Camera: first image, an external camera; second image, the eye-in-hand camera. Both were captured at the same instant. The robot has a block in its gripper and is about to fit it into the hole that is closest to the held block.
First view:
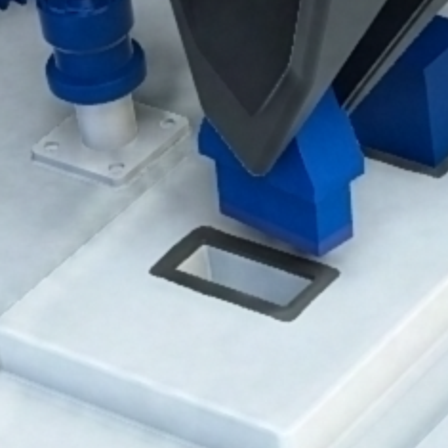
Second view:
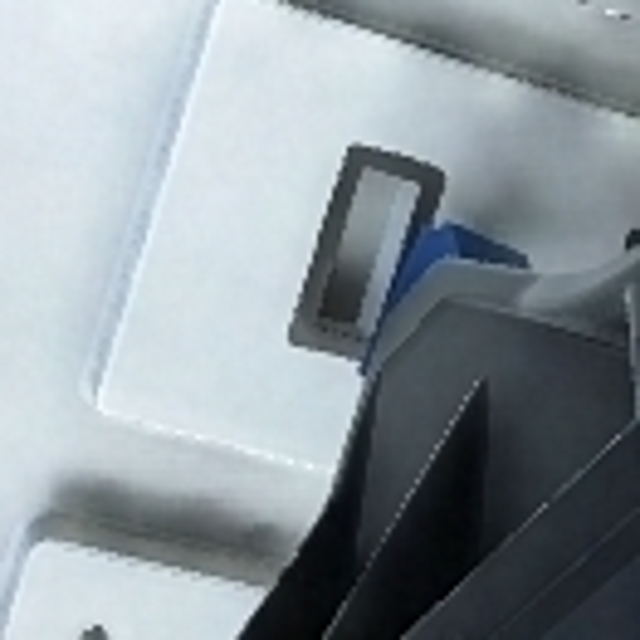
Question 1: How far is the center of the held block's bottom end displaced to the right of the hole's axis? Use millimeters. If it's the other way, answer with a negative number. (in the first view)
6.7

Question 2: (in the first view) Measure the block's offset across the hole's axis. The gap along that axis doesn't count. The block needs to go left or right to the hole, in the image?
Left

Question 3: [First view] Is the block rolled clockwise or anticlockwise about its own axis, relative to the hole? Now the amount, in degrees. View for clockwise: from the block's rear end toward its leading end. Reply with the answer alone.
Clockwise, 7°

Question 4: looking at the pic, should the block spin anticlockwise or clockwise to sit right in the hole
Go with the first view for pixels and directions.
anticlockwise

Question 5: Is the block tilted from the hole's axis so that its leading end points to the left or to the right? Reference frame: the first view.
Left

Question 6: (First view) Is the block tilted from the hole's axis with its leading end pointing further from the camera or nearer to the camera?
Nearer

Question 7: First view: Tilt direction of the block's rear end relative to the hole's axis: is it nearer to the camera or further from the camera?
Further

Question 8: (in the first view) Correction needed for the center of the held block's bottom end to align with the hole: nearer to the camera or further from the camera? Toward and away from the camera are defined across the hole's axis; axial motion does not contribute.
Nearer

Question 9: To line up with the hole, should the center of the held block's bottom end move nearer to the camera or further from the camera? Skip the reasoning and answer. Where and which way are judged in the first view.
Nearer
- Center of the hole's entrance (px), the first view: (243, 272)
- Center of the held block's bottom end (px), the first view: (286, 224)
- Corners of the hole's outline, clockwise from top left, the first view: (169, 267), (202, 237), (318, 276), (284, 307)
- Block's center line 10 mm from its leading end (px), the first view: (280, 159)
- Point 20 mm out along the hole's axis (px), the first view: (223, 148)
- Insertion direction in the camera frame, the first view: [0.14, 0.77, 0.63]
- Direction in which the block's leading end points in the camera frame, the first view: [0.09, 0.81, 0.58]
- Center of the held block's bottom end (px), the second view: (415, 308)
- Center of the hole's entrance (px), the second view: (368, 255)
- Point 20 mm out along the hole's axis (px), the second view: (406, 285)
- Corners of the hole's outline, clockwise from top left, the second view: (363, 165), (423, 184), (373, 344), (312, 327)
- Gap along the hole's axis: 5.3 mm
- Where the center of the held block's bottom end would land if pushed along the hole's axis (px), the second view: (405, 299)
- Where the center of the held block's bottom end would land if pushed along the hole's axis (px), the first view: (290, 256)
